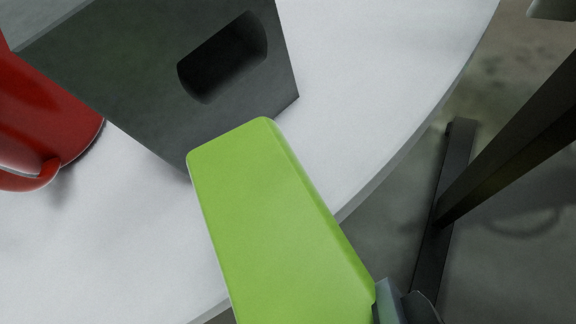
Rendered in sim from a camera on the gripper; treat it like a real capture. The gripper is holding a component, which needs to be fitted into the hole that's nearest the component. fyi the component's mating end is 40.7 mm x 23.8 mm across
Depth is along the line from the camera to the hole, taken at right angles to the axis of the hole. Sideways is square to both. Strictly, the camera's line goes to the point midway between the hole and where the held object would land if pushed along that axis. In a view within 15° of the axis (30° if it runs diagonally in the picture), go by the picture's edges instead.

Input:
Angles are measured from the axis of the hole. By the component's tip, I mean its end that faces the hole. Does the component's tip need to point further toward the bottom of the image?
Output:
Yes
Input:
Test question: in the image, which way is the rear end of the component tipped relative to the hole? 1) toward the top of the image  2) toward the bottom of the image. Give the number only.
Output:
2
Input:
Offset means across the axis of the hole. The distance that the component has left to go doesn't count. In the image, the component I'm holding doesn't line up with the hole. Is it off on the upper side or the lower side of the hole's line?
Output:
lower
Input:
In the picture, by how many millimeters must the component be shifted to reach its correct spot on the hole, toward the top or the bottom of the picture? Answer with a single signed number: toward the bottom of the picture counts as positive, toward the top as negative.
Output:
-22.8 mm
